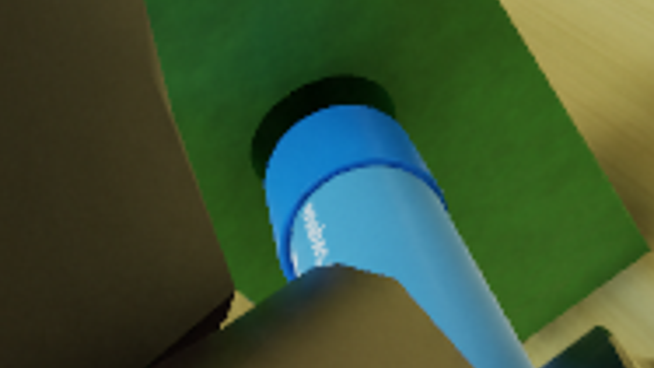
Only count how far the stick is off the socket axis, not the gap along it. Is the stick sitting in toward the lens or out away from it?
in
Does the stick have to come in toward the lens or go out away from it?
out
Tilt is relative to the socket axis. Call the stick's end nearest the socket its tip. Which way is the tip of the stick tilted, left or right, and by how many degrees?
Right, 2 degrees
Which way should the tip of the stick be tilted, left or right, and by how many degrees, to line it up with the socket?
Left, 2 degrees
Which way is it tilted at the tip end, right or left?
right
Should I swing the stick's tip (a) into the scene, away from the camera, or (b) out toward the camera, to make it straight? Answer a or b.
b
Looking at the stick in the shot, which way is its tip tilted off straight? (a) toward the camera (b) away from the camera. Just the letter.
b
